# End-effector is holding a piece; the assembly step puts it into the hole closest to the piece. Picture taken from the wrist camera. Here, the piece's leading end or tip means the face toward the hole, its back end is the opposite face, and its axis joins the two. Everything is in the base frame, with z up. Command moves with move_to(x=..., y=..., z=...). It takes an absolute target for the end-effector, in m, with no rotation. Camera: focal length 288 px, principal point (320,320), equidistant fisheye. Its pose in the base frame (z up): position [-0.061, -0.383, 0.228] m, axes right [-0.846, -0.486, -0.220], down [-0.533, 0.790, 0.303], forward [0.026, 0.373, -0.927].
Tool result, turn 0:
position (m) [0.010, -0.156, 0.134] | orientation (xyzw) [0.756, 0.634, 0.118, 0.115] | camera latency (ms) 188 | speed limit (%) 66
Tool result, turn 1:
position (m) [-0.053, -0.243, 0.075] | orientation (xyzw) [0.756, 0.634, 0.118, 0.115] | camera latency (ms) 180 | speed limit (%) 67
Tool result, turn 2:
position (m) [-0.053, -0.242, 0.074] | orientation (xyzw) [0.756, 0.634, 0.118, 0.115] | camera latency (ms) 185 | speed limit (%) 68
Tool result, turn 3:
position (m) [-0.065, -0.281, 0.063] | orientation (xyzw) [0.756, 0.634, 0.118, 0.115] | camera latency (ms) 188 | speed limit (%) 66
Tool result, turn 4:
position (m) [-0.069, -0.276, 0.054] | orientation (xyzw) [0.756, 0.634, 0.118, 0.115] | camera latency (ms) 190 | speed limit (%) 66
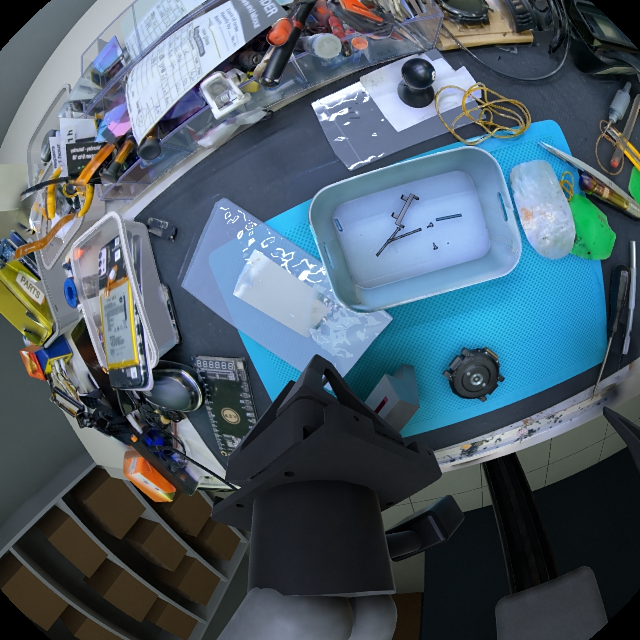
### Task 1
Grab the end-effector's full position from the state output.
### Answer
[-0.069, -0.276, 0.054]
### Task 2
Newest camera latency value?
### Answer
190 ms
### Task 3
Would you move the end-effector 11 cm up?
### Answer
move_to(x=-0.069, y=-0.276, z=0.164)
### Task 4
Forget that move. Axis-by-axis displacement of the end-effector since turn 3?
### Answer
[-0.004, 0.005, -0.009]
